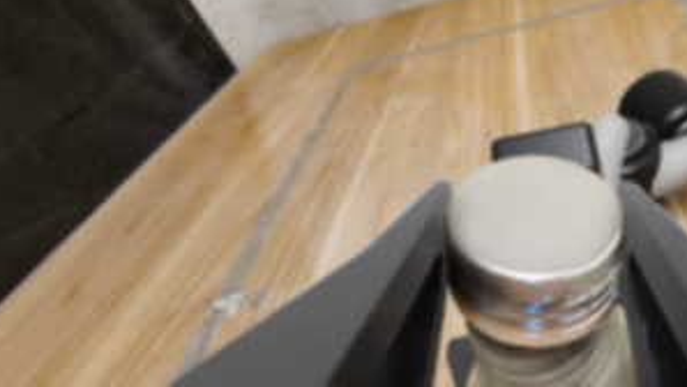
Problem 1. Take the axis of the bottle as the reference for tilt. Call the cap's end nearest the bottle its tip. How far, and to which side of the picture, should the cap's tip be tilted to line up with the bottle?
14° to the right
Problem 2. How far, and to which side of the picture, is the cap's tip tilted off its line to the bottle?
14° to the left
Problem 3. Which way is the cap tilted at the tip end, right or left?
Left
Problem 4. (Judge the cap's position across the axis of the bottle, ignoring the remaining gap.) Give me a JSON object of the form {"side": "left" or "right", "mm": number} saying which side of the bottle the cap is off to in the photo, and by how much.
{"side": "right", "mm": 2.8}
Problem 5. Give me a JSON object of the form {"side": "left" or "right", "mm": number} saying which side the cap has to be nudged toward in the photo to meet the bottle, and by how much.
{"side": "left", "mm": 2.8}
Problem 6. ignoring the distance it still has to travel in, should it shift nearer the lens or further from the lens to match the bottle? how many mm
further from the lens, 4.8 mm
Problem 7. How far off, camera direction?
4.8 mm too close to the camera.
